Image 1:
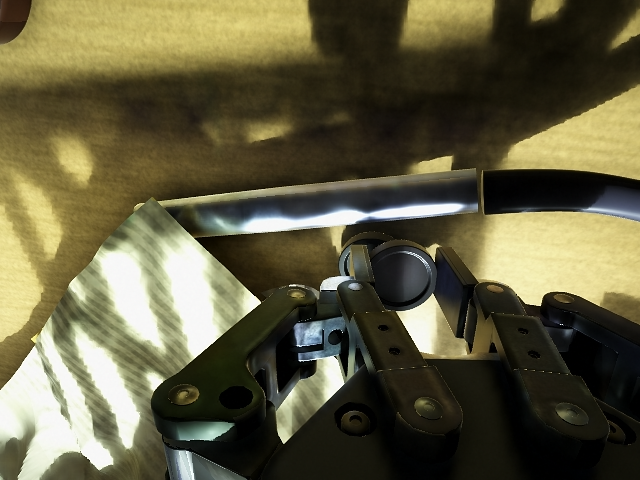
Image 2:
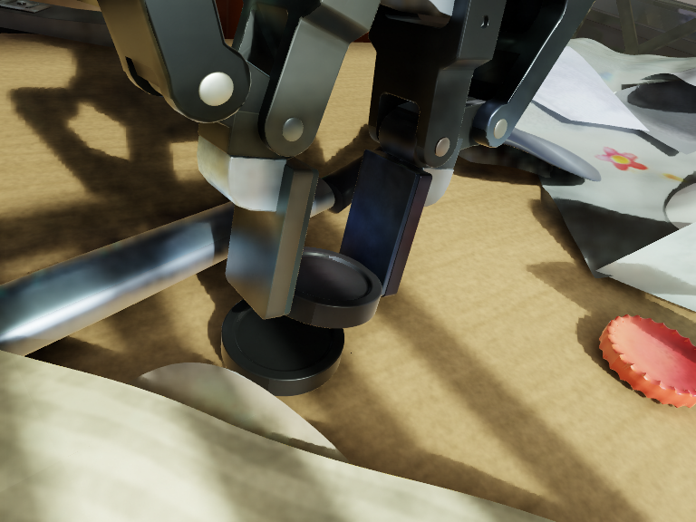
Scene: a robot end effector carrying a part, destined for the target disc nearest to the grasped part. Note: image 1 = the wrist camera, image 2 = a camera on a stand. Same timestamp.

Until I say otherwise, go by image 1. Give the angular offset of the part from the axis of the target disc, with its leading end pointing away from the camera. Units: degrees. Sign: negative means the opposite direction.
8
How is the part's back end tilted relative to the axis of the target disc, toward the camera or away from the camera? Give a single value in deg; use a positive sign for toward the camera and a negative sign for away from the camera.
8
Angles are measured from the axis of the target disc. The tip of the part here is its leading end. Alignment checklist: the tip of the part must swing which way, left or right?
right
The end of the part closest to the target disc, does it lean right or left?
It leans left.
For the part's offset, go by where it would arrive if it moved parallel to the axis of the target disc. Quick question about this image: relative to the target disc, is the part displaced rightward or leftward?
It's displaced rightward.
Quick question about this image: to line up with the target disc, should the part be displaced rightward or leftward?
It should be displaced leftward.
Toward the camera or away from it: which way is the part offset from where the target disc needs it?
Toward
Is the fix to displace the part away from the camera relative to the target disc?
Yes
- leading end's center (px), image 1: [397, 272]
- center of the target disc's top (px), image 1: [372, 268]
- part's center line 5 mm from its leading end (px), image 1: [399, 278]
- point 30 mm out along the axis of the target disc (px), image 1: [365, 310]
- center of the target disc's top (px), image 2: [284, 330]
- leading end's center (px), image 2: [318, 294]
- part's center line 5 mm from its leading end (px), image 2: [323, 278]
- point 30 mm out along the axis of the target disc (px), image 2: [296, 237]
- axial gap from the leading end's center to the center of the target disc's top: 5.8 mm
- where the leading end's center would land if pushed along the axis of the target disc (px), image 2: [316, 309]
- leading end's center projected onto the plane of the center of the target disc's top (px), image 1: [398, 265]
